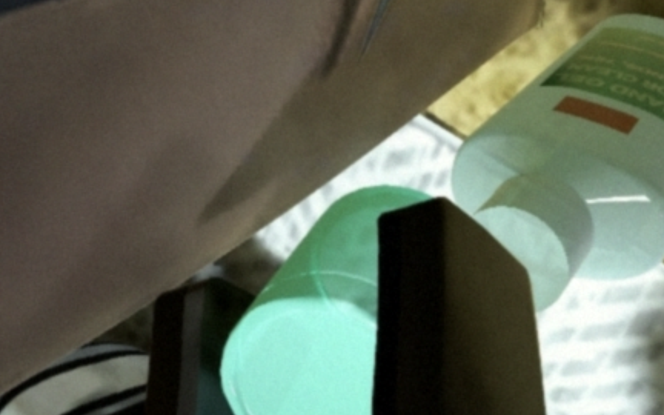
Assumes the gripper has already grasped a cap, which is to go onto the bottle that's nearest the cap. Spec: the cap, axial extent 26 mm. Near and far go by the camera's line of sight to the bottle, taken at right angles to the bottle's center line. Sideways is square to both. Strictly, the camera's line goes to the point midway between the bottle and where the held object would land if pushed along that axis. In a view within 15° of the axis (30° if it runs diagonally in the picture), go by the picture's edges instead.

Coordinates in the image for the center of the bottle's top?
(511, 261)
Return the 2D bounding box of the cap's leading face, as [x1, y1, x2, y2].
[310, 183, 488, 348]
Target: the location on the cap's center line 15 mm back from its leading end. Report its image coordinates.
(358, 337)
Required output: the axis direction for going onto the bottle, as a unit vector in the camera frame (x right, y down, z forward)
[0.38, -0.29, 0.87]
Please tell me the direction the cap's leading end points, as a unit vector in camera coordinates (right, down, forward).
[0.22, -0.33, 0.92]
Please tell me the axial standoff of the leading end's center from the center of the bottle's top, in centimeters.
2.90
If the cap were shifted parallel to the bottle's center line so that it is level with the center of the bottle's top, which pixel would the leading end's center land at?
(485, 177)
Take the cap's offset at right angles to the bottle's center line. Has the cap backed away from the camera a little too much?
No
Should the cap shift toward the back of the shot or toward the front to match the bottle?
Toward the back
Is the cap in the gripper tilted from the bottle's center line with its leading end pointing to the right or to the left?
left
